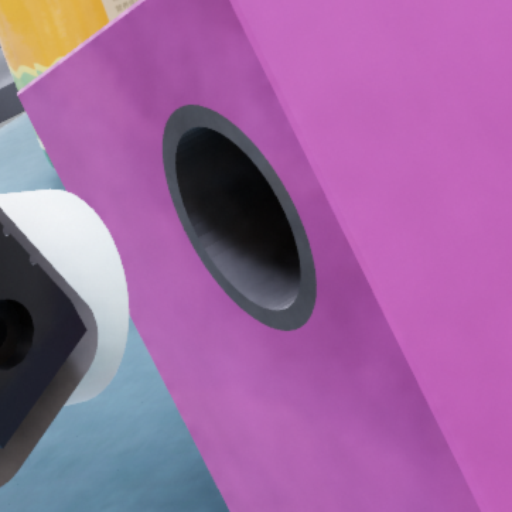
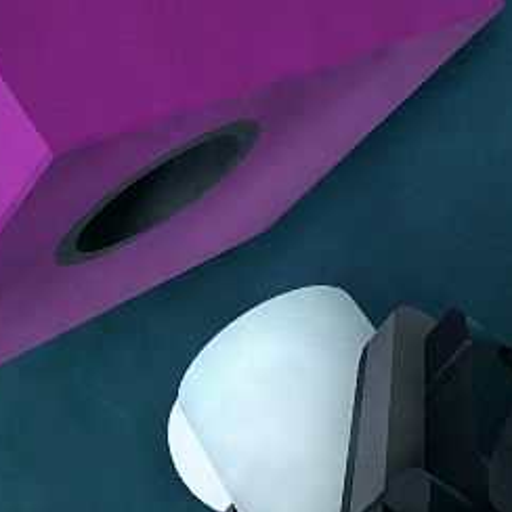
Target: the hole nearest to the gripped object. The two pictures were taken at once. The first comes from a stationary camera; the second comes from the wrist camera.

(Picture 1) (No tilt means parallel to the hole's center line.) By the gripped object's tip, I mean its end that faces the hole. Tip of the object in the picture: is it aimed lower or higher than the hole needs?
lower

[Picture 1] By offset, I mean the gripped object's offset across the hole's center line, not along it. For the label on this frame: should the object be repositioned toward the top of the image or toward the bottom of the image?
Bottom

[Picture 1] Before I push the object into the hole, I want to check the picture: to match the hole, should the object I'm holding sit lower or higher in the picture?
lower

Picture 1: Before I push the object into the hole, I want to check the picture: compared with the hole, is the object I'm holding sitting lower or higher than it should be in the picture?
higher

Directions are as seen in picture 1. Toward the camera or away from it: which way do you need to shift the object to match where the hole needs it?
Away

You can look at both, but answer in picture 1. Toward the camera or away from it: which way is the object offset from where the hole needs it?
Toward

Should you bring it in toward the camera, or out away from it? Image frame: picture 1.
Out away from it

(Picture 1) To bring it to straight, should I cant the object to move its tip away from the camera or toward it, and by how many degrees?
Tip toward the camera, 19°

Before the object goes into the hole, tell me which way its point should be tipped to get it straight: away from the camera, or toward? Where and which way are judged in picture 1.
Toward
